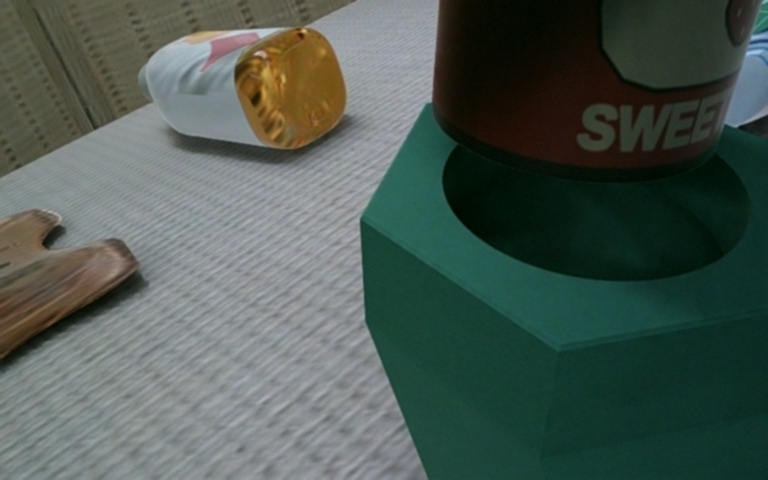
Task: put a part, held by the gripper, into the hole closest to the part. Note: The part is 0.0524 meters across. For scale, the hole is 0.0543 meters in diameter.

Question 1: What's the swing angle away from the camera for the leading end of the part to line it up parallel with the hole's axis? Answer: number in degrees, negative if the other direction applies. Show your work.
Leading end at (569, 118)
20 mm back along its center line: (589, 12)
If it were straight, that would be at (585, 15)
The difference has a component of 4.9 px away from the camera
At about 2.24 px/mm, that's 4.9 / 2.24 = 2.2 mm
Its rear end leans asin(2.2 / 20) = 6° that way, so its leading end points towards the camera
Final answer: 6
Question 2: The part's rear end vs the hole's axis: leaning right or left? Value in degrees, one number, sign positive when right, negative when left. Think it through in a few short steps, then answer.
Leading end at (569, 118)
20 mm back along its center line: (589, 12)
If it were straight, that would be at (585, 15)
The difference has a component of 3.6 px right
At about 5.94 px/mm, that's 3.6 / 5.94 = 0.6 mm
Its rear end leans asin(0.6 / 20) = 2° that way, so its leading end points left
Final answer: 2
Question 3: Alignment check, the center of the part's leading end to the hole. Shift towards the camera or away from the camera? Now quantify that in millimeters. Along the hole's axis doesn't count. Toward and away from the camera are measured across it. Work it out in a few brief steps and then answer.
Leading end at (569, 118), hole at (591, 182)
Gap along the axis ≈ 7.0 mm
Pushed straight in, it lands at (565, 150)
Its miss has a component of 28.4 px away from the camera
Scale that way ≈ 2.85 px/mm
Offset = 28.4 / 2.85 = 10.0 mm
Final answer: Towards, 10.0 mm
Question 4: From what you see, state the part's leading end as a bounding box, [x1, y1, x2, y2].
[431, 68, 716, 186]
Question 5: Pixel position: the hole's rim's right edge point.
(750, 203)
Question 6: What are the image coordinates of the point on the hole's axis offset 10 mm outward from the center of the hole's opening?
(599, 134)
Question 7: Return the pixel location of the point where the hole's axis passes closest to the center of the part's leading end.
(597, 149)
